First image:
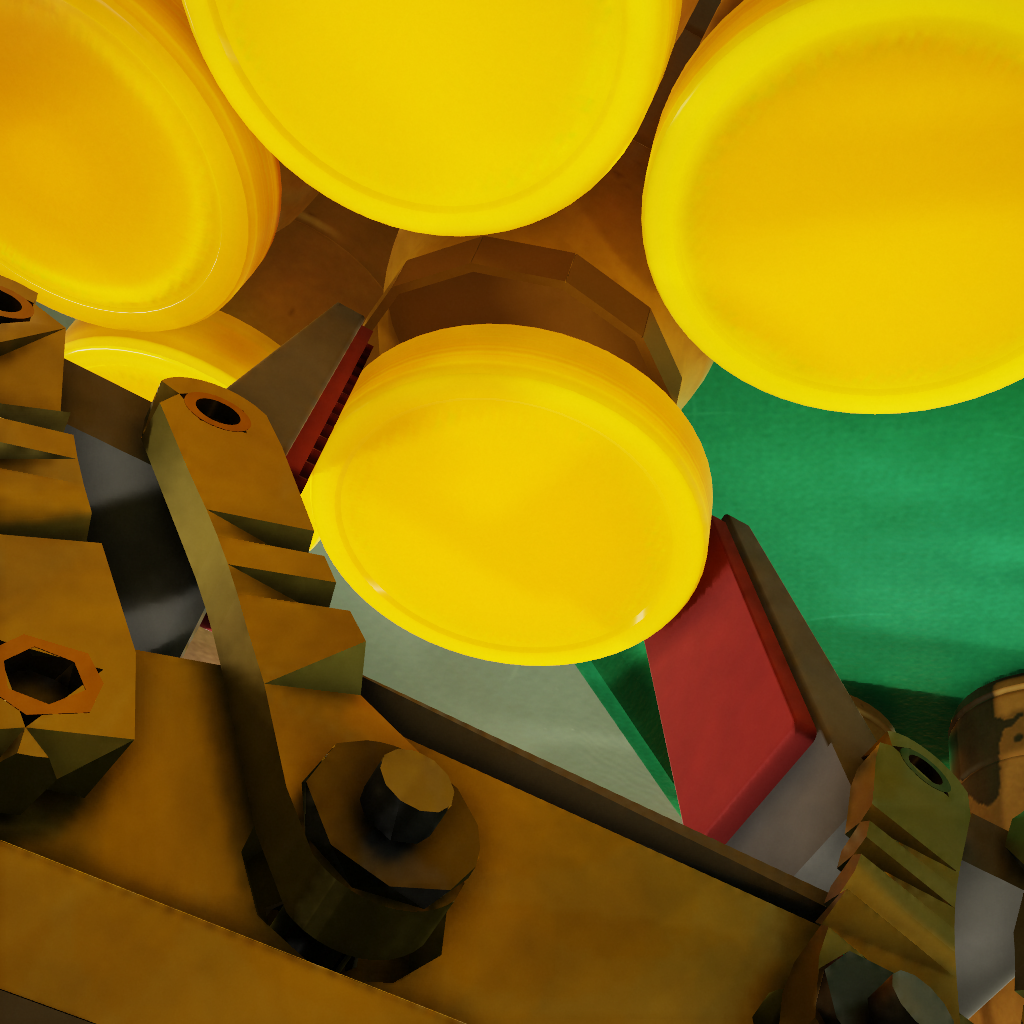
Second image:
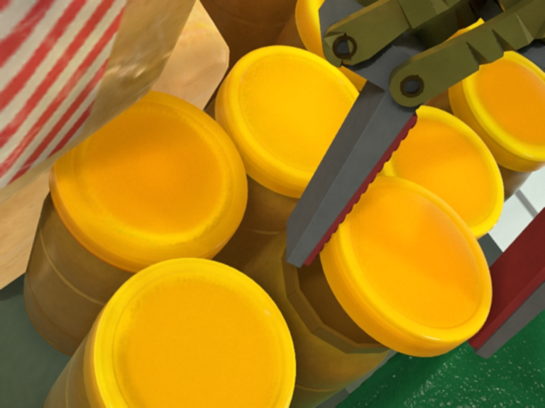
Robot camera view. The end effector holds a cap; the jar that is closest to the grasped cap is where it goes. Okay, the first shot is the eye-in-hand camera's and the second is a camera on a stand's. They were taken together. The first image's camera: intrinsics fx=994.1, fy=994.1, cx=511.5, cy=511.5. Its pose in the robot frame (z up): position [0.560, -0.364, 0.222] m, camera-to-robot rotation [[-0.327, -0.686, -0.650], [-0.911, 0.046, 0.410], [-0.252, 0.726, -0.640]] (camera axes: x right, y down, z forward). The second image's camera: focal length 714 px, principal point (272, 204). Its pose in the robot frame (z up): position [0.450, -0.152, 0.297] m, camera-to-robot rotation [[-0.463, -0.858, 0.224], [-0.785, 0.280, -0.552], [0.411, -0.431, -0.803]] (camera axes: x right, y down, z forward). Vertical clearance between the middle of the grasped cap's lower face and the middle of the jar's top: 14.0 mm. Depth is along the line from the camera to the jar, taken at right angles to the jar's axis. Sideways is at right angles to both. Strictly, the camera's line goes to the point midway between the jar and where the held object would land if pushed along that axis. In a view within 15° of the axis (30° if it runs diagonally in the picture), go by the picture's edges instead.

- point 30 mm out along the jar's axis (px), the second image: (412, 236)
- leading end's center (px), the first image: (514, 492)
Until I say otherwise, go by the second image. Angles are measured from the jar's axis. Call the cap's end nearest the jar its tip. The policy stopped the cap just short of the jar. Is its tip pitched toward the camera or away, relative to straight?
Its tip is pitched toward the camera.
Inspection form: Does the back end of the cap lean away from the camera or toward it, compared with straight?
The back end leans 7° away from the camera.
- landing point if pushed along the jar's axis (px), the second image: (375, 283)
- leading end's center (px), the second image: (399, 268)
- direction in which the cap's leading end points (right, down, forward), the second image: [-0.46, 0.52, 0.72]
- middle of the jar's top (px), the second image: (361, 272)
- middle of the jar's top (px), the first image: (508, 406)
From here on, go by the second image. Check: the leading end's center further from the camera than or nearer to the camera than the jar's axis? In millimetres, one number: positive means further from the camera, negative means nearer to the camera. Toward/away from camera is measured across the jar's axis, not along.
2
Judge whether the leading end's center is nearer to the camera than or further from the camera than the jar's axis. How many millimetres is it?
2 mm further
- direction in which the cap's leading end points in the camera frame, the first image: [0.17, -0.67, 0.73]
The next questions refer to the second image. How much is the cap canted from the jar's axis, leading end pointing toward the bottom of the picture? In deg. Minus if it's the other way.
3
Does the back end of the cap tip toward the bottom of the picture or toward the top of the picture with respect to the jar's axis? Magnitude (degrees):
3 degrees up
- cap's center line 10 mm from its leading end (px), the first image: (502, 537)
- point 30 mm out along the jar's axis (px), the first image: (453, 548)
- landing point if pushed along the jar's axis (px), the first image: (536, 430)
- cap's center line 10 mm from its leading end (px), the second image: (418, 253)
